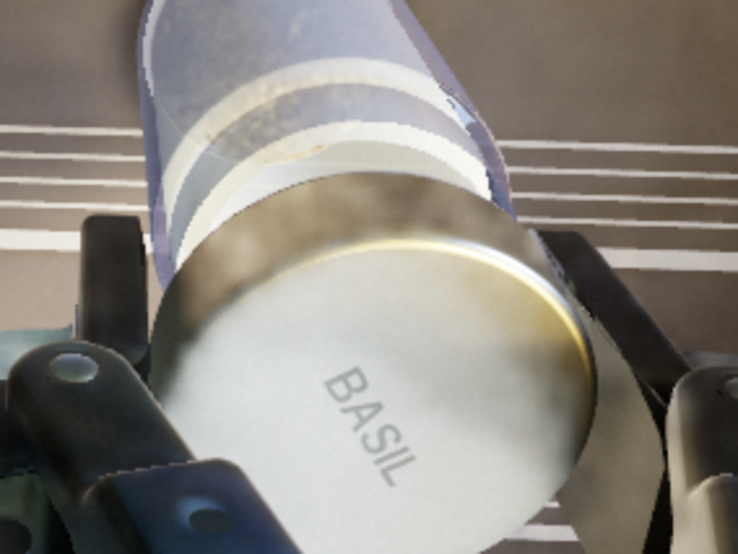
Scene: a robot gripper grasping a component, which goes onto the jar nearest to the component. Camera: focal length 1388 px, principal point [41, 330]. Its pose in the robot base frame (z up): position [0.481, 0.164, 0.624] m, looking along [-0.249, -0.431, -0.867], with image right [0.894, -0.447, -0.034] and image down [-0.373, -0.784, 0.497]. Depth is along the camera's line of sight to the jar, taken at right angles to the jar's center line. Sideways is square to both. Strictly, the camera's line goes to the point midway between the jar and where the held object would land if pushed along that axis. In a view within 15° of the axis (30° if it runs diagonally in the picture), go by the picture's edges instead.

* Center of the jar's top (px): [331, 237]
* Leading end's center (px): [352, 350]
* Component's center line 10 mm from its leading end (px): [367, 405]
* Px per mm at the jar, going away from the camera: 7.3
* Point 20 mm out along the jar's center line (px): [358, 318]
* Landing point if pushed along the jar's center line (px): [324, 262]
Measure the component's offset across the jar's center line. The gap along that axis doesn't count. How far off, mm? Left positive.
1.8 mm
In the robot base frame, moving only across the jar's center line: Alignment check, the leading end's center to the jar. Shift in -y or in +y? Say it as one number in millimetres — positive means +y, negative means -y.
2.8
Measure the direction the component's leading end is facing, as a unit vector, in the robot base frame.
[0.02, 0.06, -1.00]
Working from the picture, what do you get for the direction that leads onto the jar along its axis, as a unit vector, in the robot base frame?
[0.00, 0.00, -1.00]
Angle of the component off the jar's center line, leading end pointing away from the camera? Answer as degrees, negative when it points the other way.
-4
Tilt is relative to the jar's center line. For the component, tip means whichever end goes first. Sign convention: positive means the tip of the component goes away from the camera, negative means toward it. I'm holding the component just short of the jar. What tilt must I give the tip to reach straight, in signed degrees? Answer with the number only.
4
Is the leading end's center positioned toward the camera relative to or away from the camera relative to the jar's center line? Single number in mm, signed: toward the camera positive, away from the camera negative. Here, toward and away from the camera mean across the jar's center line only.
-3.0
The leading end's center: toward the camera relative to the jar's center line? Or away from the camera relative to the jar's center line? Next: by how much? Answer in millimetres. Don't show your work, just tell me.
Away, 3.0 mm
